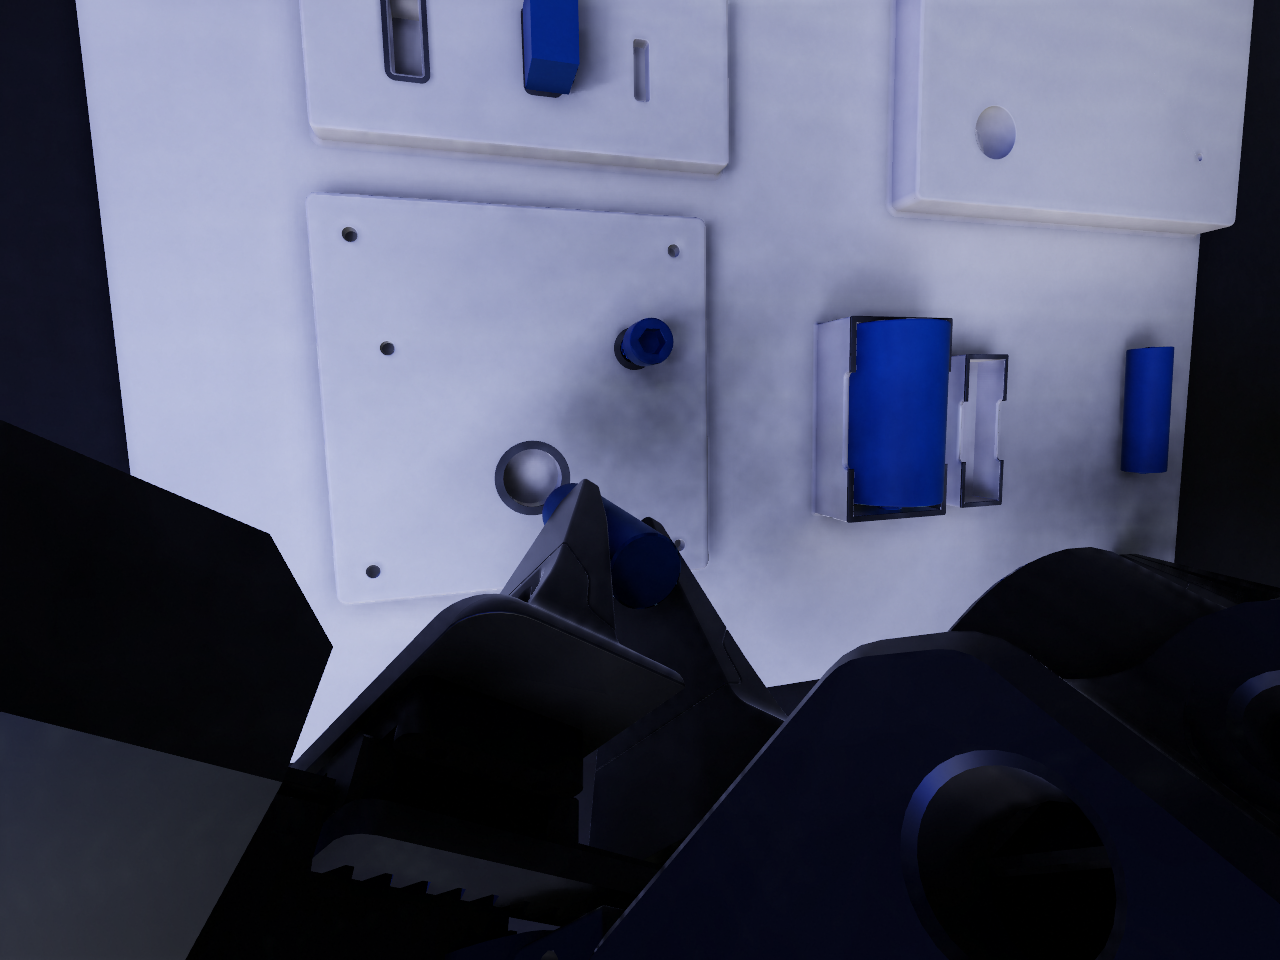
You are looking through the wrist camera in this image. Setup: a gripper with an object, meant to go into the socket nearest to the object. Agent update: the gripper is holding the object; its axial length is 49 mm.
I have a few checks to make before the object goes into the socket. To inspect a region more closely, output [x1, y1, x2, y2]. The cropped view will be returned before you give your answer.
[450, 390, 690, 630]
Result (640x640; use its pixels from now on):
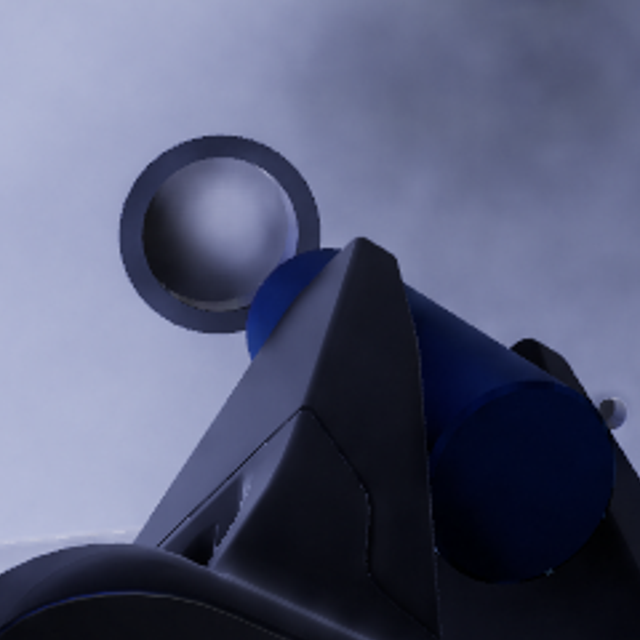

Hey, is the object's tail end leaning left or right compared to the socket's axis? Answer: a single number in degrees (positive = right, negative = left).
8

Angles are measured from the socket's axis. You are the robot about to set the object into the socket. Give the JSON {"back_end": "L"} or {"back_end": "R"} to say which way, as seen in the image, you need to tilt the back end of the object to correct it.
{"back_end": "L"}

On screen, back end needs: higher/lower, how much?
Higher, 6°

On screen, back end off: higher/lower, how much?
Lower, 6°

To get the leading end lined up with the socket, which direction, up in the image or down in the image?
up

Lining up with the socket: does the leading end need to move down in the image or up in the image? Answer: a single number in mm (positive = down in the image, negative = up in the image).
-7.5

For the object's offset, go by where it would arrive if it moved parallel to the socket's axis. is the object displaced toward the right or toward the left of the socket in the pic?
toward the right

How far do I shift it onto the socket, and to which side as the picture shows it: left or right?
7.8 mm to the left

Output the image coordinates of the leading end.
(322, 324)

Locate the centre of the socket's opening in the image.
(221, 235)

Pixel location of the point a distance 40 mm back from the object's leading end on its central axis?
(476, 447)

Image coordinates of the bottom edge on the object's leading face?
(320, 401)

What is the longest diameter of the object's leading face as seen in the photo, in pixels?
160 px

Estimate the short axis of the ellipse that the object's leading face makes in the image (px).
145 px

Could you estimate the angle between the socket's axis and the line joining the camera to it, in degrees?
9 degrees

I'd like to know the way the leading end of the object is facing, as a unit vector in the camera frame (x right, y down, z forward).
[-0.41, -0.20, 0.89]

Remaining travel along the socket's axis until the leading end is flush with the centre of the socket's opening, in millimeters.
Unclear from nearly end-on: probably 13 to 33 mm. A side view would help.

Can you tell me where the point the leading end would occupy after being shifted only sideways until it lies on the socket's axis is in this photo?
(243, 254)

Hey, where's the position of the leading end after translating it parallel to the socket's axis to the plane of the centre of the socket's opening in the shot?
(293, 299)
